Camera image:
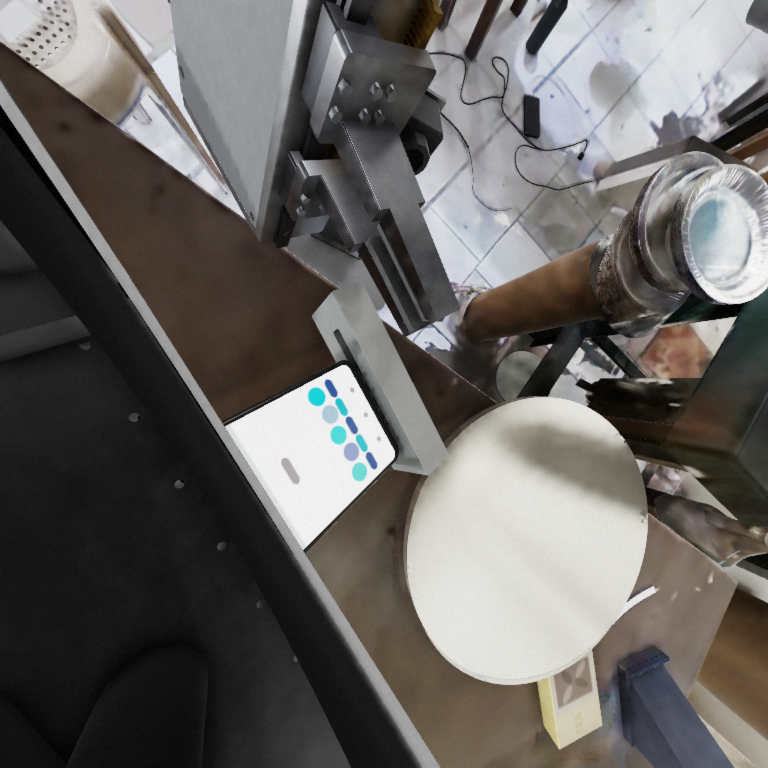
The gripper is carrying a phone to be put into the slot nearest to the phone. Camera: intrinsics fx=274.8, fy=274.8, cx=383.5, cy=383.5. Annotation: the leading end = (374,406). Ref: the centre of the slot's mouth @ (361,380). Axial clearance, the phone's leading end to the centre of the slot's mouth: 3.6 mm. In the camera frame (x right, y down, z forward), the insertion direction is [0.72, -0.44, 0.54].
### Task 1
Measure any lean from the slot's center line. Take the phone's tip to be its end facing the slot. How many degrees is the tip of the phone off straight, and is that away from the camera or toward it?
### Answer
8°, away from the camera
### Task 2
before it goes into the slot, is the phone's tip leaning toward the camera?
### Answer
no
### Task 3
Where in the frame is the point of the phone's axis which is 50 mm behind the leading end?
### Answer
(317,448)
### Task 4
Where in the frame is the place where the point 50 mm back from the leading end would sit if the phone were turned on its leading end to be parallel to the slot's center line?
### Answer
(312,447)
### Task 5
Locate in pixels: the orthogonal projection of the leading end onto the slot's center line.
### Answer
(358,382)
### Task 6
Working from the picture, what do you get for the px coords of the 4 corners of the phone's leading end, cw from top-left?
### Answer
(347,364), (353,361), (401,448), (393,449)
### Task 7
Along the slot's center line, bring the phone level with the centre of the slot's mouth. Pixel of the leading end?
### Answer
(378,404)
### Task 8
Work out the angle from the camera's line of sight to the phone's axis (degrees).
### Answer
53°
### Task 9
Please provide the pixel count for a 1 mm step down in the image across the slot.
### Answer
1.4
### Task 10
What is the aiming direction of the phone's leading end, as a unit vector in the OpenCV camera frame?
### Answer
[0.62, -0.43, 0.66]
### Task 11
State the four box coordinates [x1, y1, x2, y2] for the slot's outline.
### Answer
[333, 329, 389, 428]
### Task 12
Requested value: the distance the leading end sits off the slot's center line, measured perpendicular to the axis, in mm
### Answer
20.3 mm
